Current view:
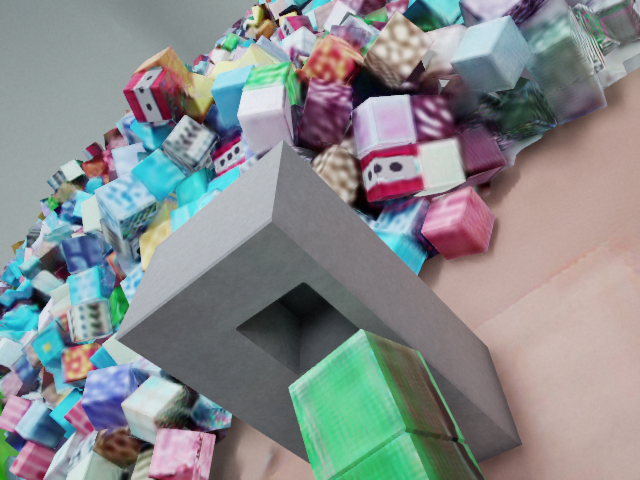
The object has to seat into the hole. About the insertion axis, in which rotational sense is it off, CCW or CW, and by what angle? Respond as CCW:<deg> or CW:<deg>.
CCW:4.5

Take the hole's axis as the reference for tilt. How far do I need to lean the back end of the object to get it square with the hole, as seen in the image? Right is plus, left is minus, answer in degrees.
-17.3°

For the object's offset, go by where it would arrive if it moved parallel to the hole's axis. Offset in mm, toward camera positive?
6.5 mm

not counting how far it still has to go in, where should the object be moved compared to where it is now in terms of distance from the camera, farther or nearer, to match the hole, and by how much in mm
farther, 6.5 mm

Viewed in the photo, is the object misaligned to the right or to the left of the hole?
Right

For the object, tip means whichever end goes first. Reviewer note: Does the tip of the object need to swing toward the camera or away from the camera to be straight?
The tip needs to swing 10.8° away from the camera.

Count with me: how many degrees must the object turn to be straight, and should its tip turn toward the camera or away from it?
10.8 degrees, away from the camera.

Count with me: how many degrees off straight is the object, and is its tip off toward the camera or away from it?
10.8 degrees, toward the camera.
